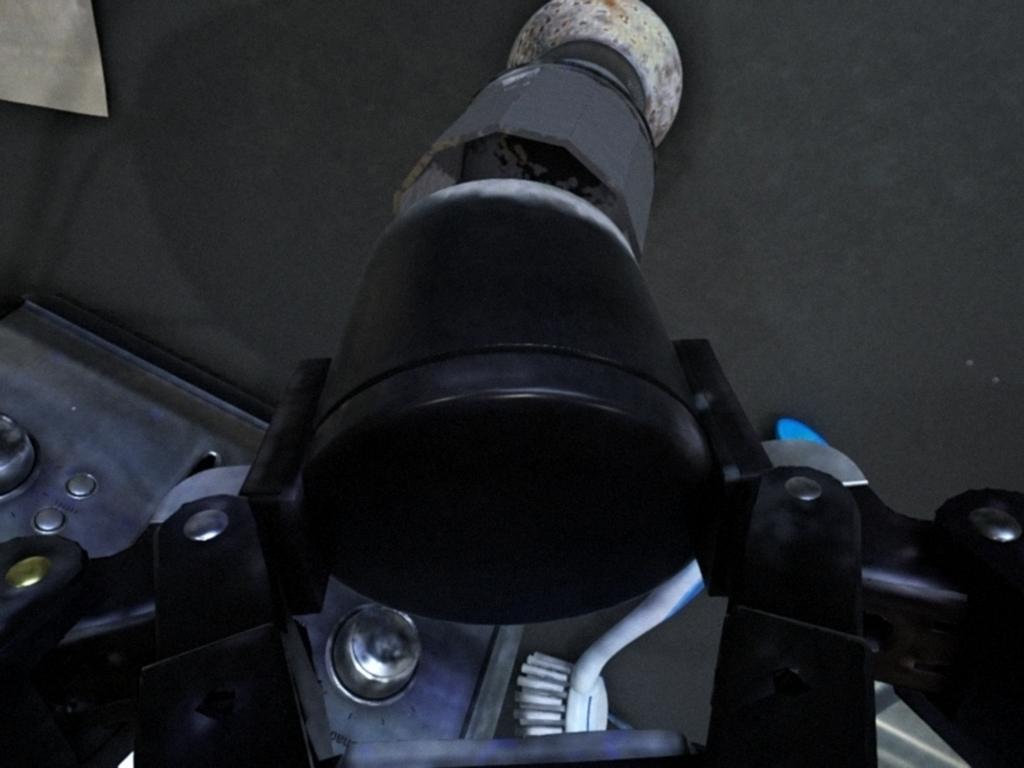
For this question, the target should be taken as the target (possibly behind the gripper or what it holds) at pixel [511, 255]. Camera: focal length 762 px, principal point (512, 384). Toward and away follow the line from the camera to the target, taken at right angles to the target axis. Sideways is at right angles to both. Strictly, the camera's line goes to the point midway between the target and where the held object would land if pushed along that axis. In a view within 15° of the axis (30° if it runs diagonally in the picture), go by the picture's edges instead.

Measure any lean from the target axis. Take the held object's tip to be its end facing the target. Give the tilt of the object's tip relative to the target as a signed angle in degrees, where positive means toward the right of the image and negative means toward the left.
-17°

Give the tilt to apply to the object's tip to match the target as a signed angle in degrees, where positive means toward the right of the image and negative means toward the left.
+17°

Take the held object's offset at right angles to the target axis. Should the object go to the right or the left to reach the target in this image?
The left

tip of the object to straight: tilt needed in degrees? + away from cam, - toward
+7°

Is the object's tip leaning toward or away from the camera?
It's leaning toward the camera.

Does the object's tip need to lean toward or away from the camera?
It needs to lean away from the camera.

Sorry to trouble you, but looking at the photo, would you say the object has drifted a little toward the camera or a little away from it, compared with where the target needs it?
away

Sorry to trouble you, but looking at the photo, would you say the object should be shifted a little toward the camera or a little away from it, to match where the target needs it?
toward
